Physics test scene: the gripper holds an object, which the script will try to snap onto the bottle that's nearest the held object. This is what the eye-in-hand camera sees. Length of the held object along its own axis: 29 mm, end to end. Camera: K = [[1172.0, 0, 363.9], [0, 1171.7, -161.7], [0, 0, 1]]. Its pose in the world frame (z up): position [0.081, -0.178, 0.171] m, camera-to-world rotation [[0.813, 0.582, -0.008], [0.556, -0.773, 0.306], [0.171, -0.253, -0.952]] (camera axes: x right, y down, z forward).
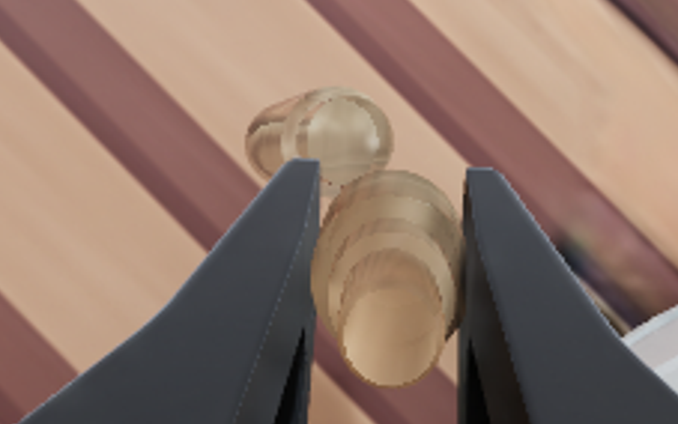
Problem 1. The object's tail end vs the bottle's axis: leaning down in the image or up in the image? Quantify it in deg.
Down, 9 deg
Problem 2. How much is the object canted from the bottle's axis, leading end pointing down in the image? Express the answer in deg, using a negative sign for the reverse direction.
-9
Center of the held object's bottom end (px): (391, 242)
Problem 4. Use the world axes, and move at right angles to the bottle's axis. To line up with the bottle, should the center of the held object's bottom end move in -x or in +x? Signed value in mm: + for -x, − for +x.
+5.7
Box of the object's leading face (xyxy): [320, 169, 463, 316]
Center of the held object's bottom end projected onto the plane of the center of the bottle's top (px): (352, 227)
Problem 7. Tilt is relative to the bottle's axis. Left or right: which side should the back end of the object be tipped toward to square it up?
Right
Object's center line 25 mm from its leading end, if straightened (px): (455, 267)
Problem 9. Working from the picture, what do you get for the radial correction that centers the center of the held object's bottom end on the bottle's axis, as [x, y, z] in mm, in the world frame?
[-5.7, 7.9, 0.0]
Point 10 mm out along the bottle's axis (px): (365, 140)
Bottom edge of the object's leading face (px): (392, 318)
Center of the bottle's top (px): (350, 141)
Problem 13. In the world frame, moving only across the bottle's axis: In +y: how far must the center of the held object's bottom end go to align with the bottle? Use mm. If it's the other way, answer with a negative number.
+7.9
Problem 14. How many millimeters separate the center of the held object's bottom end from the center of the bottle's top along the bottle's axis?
Can't tell exactly when looking along the axis: roughly 22 to 37 mm. A look from the side would help.
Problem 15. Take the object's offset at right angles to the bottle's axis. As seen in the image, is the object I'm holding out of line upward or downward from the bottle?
downward
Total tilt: 14 deg
